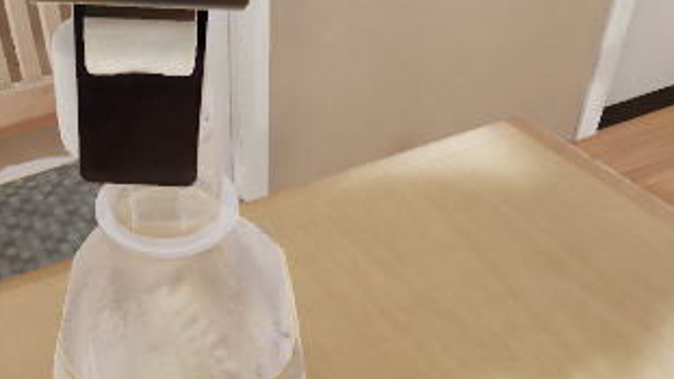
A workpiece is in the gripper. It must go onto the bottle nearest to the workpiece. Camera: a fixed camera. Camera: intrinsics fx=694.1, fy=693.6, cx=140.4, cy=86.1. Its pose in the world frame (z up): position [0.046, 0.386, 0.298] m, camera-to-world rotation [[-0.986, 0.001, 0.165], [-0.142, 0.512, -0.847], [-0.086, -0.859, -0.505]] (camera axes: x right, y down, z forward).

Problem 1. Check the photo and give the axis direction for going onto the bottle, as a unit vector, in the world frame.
[0.00, 0.00, -1.00]
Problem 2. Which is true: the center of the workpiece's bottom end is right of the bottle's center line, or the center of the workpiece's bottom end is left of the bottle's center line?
Left
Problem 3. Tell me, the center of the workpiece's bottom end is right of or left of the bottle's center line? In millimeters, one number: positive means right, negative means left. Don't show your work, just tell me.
-4.8
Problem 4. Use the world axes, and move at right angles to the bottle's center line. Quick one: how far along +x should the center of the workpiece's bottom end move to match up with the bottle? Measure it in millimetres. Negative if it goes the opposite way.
-4.5
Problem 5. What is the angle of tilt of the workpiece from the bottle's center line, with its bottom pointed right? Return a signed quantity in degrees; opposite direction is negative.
0.7
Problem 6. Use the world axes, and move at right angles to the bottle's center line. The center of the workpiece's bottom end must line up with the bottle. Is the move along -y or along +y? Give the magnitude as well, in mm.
-y, 2.0 mm
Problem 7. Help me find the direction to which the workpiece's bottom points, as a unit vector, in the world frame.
[-0.02, 0.02, -1.00]
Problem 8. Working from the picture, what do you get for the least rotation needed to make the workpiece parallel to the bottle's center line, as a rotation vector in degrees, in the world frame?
[-1, -1, 0]
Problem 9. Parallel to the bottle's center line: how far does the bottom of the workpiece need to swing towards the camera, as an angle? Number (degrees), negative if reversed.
-1.1
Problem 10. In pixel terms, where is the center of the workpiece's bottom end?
[136, 123]
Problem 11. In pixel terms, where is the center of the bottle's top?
[160, 126]
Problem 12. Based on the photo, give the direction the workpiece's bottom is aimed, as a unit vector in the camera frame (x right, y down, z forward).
[0.10, 0.87, 0.49]
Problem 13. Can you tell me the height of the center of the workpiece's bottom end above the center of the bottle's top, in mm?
2.2 mm
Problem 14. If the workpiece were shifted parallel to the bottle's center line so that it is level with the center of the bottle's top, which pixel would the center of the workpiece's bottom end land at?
[137, 131]
